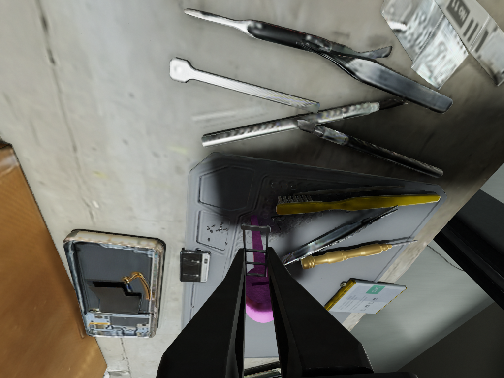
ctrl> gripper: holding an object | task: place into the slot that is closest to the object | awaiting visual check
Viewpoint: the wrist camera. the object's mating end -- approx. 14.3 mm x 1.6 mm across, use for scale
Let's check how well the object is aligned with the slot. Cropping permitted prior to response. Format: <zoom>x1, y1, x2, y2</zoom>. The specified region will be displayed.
<zoom>210, 210, 310, 310</zoom>
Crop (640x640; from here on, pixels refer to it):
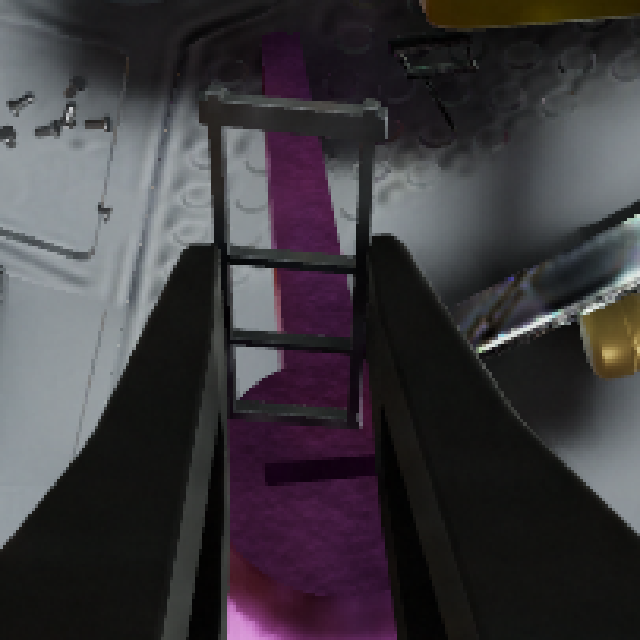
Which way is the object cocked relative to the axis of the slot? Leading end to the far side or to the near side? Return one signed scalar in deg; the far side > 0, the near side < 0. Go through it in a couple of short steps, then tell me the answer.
If it were straight, the object would be seen about 34° from end-on
It's seen about 39° from end-on
Its back end leans 39 - 34 = 5° to the far side, so its leading end points to the near side
=> -5
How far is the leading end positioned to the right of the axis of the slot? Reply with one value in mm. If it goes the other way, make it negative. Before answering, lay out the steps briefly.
Leading end at (291, 422), slot at (338, 468)
Gap along the axis ≈ 2.6 mm
Pushed straight in, it lands at (292, 438)
Its miss has a component of 46.2 px left
Scale that way ≈ 9.83 px/mm
Offset = 46.2 / 9.83 = 4.7 mm
=> -4.7
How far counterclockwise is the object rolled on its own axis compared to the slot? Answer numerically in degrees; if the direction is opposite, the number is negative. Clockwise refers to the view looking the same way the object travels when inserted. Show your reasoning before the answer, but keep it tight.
Across its leading end, its midline runs from (223, 414) to (361, 431)
Matched to the slot, that would run from (222, 428) to (360, 417)
So it's rolled about 14° clockwise
=> -14
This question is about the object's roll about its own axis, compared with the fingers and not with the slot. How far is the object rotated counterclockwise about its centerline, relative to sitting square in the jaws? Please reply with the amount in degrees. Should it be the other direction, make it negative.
-11
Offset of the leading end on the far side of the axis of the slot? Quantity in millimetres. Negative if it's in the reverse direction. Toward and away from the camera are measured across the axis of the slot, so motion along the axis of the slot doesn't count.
3.4
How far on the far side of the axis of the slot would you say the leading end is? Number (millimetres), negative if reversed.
3.4
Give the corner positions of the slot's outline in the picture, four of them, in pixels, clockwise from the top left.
(263, 464), (410, 451), (414, 472), (265, 486)
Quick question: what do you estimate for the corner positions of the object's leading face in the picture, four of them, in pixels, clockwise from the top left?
(225, 407), (361, 425), (360, 438), (222, 420)
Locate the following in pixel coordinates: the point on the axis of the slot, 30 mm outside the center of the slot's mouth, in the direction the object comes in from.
(340, 273)
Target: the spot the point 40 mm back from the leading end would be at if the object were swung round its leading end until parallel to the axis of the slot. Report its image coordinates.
(285, 144)
